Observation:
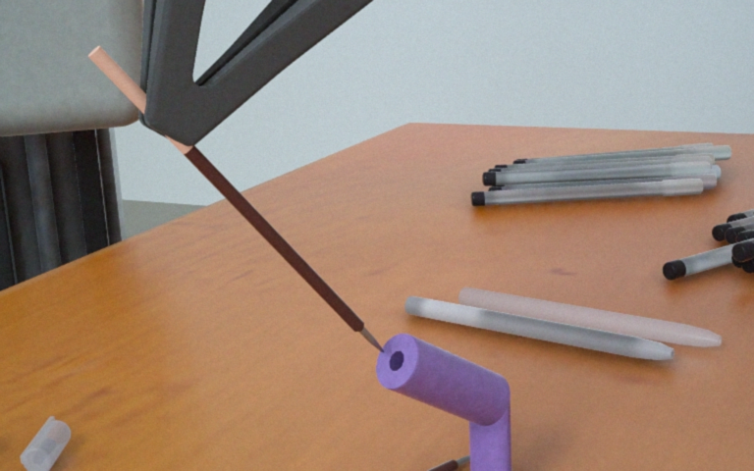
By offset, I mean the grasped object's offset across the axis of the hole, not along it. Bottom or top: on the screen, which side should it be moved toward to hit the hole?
bottom
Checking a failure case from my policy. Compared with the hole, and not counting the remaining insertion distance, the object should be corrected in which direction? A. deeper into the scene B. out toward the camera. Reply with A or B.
B
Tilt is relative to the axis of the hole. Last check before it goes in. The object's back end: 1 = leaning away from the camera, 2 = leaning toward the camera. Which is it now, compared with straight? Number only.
1
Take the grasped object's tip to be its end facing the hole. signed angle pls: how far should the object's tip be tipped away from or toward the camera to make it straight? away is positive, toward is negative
+9.8°
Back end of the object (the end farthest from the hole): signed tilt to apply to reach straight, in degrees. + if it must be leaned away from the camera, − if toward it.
-9.8°
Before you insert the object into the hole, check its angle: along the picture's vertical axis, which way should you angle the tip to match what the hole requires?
Up
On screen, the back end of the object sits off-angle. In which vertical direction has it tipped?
Up
